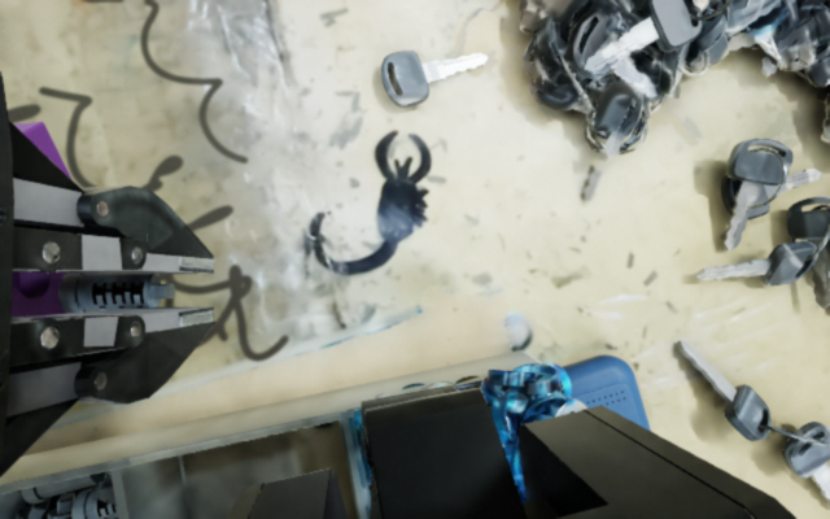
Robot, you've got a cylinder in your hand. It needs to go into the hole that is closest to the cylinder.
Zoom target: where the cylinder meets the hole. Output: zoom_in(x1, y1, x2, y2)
zoom_in(0, 150, 250, 400)
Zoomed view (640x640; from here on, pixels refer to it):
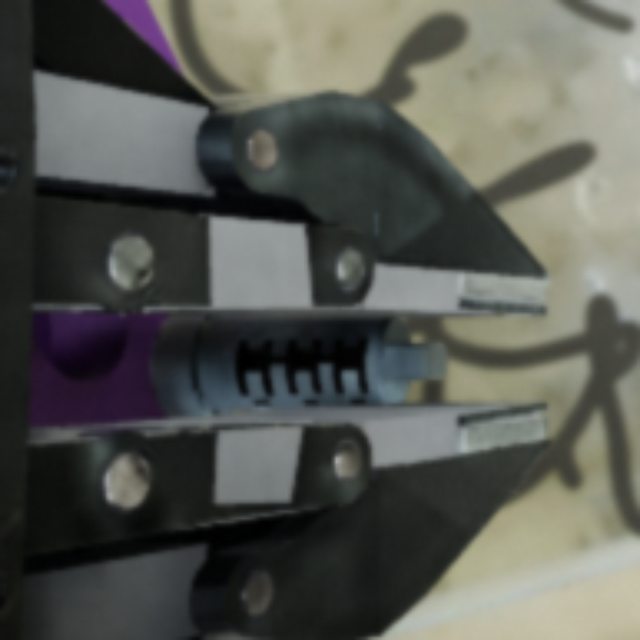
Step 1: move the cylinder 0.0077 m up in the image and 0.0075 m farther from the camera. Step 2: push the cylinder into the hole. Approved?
Not yet. Tilt the cylinder's tail end 6.9 degrees up in the image and 5.0 degrees closer to the camera, pivoting on its leading end. Then make that move, and push it straight in.
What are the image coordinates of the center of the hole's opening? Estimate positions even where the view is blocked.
(82,317)
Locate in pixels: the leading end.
(181,364)
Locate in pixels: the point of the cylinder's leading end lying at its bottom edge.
(182,420)
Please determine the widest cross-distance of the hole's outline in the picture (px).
130
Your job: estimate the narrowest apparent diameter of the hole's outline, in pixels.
95
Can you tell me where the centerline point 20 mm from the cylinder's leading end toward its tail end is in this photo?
(348,362)
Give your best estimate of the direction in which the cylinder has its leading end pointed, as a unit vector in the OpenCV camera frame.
[-0.99, 0.00, -0.17]
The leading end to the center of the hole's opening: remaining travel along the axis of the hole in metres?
0.0164 m
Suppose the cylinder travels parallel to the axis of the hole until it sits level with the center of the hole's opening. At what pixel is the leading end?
(48,380)
